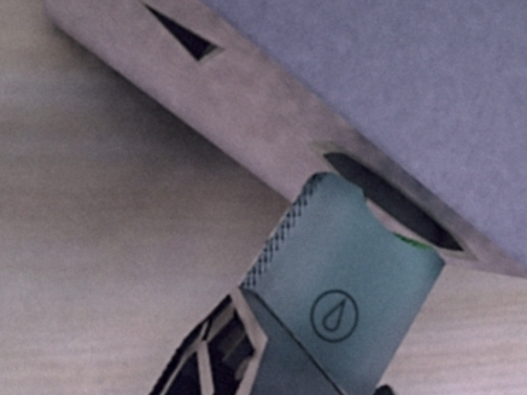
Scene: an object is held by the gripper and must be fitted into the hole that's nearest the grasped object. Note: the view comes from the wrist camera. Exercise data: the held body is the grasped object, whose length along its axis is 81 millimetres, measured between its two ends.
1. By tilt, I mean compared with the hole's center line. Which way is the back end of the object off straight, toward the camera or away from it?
Toward the camera, by 5°.
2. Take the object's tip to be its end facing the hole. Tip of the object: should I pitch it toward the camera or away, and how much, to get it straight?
Toward, 5°
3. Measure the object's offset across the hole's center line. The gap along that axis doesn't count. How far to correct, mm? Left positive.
-0.6 mm
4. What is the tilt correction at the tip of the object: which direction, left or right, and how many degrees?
Right, 2°
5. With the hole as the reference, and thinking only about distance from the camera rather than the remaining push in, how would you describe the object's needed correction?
Further from the camera
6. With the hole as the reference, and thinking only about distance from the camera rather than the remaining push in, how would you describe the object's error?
Closer to the camera than the target
